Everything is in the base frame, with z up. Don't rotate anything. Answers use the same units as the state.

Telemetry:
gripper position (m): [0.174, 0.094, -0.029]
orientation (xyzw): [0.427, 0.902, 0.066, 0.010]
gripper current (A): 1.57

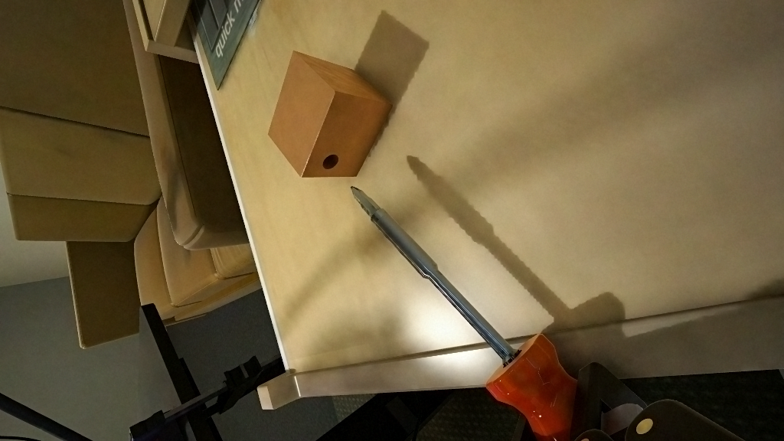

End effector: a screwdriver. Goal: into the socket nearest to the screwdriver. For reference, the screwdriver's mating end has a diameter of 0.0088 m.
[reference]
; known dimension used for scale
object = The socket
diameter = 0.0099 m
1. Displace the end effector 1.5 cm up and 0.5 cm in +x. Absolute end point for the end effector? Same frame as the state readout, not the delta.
[0.179, 0.094, -0.014]
